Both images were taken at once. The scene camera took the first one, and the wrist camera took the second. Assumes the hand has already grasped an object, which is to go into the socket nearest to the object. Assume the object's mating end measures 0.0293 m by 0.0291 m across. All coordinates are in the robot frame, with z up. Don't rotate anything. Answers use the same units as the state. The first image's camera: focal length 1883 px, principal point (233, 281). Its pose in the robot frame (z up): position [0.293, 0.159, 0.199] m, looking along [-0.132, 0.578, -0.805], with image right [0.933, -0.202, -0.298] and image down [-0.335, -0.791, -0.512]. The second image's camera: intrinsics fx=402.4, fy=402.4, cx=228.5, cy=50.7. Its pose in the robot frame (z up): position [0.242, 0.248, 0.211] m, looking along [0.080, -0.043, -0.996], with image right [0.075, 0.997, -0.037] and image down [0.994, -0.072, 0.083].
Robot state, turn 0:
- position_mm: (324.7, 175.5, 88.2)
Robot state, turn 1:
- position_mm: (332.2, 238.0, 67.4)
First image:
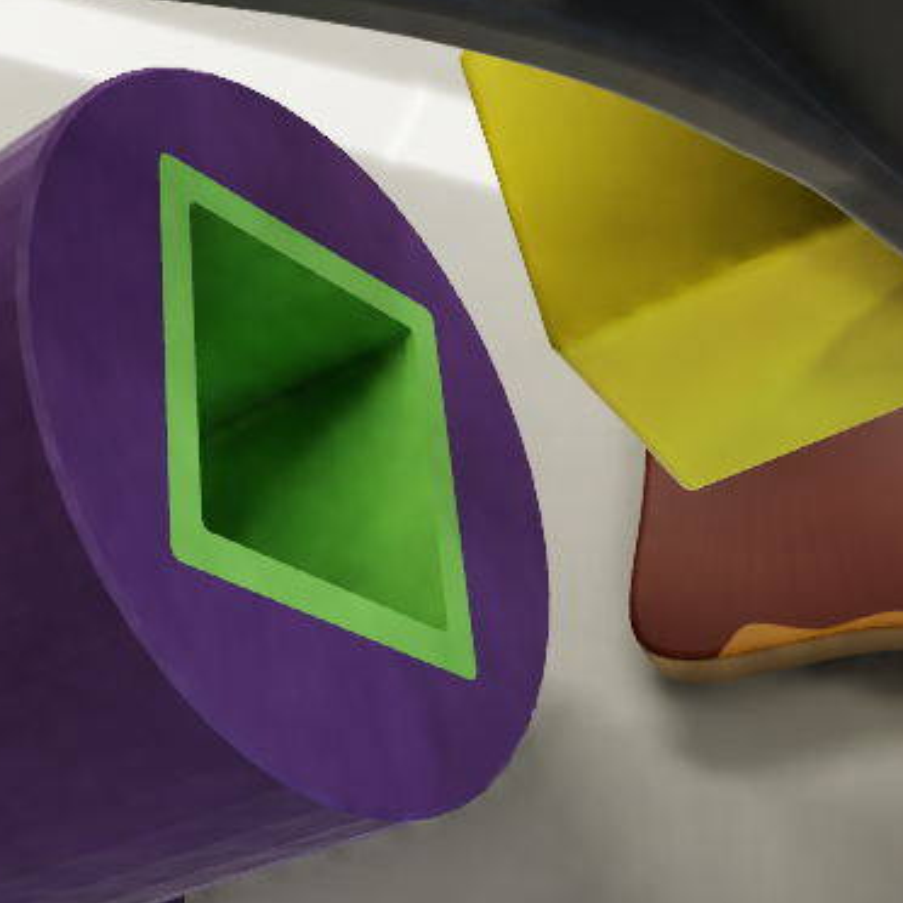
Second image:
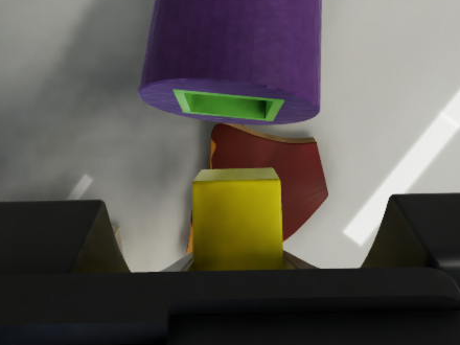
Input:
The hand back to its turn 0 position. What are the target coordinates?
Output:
(324.7, 175.5, 88.2)
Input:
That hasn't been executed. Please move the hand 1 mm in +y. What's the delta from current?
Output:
(0.0, 1.0, 0.0)
